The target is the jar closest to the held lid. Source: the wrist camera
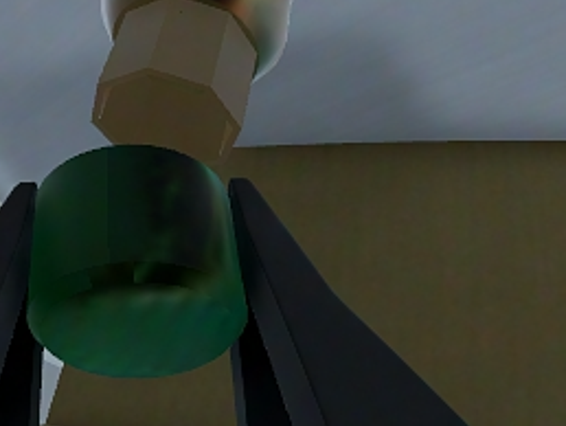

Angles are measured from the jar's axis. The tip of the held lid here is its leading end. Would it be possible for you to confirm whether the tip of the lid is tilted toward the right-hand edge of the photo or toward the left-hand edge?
It is tilted toward the left-hand edge.

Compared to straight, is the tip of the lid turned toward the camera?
No

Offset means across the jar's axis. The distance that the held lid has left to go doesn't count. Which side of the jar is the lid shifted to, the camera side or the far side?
The far side, 4 mm.

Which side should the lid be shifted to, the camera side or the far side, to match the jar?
The camera side, 4 mm.

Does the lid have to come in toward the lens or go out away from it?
in

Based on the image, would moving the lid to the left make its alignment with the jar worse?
Yes

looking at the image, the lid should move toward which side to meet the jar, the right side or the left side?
the right side
